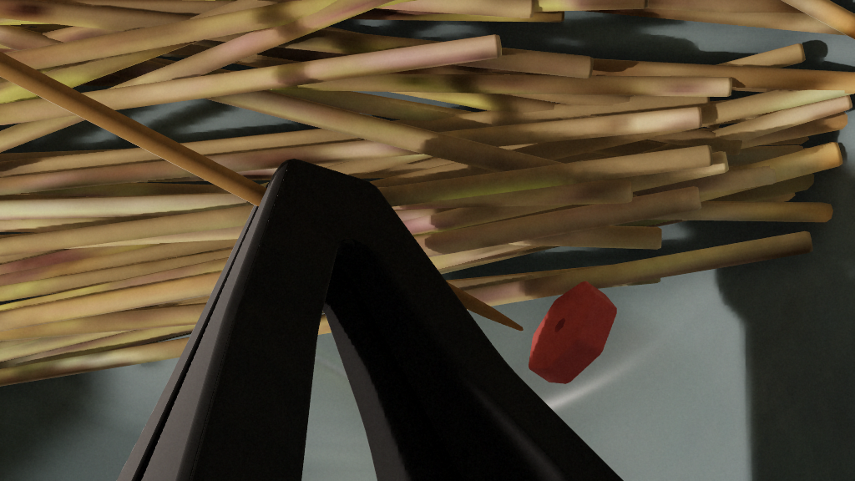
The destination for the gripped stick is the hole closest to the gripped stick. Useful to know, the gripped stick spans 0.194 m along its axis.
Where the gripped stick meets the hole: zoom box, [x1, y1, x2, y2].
[440, 260, 590, 410]
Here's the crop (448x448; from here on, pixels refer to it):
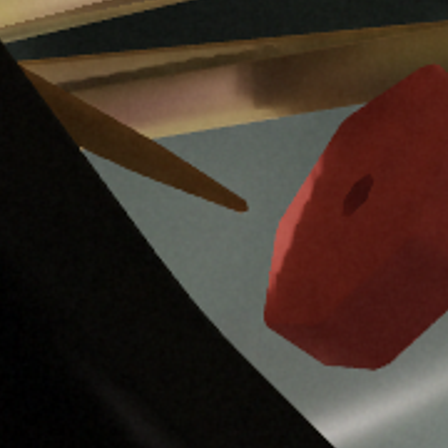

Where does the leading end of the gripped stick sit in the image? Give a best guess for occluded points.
[248, 209]

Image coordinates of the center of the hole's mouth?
[357, 195]

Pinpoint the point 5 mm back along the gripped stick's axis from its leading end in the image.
[164, 166]

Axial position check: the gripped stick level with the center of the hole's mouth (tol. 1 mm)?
no

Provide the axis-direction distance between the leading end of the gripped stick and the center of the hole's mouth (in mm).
3 mm

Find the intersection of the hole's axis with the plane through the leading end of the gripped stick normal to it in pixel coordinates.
[308, 161]

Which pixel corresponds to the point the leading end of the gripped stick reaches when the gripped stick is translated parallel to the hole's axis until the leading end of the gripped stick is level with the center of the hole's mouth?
[297, 242]

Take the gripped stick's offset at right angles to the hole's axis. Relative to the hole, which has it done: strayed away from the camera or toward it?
away

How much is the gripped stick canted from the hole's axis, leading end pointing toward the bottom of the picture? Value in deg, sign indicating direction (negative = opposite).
-6

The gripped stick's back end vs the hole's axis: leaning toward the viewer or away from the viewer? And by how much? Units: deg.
toward, 6°

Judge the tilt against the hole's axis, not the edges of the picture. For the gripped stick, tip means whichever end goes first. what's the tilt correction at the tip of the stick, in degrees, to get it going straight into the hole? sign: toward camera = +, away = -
+6°

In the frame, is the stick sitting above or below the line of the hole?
Below
